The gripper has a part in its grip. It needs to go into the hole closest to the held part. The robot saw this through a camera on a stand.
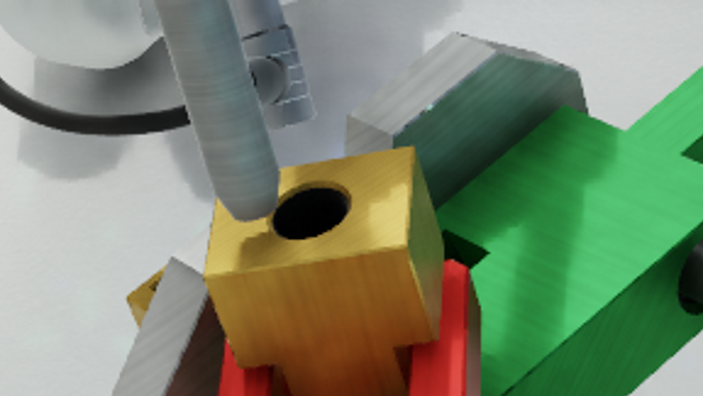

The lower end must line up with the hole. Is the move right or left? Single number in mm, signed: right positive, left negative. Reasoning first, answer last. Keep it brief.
Lower end at (256, 214), hole at (309, 210)
Gap along the axis ≈ 3.7 mm
Pushed straight in, it lands at (265, 238)
Its miss has a component of 50.4 px left
Scale that way ≈ 8.71 px/mm
Offset = 50.4 / 8.71 = 5.8 mm
So: 5.8

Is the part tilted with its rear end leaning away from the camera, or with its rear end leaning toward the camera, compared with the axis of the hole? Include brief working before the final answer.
If it were straight, the part would be seen about 52° from end-on
It's seen about 72° from end-on
Its rear end leans 72 - 52 = 20° away from the camera, so its lower end points toward the camera
So: Away

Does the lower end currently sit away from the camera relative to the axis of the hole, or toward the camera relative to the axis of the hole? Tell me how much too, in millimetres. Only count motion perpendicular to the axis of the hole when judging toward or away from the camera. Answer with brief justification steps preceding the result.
Lower end at (256, 214), hole at (309, 210)
Gap along the axis ≈ 3.7 mm
Pushed straight in, it lands at (265, 238)
Its miss has a component of 11.0 px toward the camera
Scale that way ≈ 5.4 px/mm
Offset = 11.0 / 5.4 = 2.0 mm
So: Toward, 2.0 mm

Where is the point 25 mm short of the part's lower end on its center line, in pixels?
(192, 6)

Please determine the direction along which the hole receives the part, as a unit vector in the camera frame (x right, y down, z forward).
[0.31, 0.68, 0.66]

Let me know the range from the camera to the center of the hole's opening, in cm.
27.6 cm
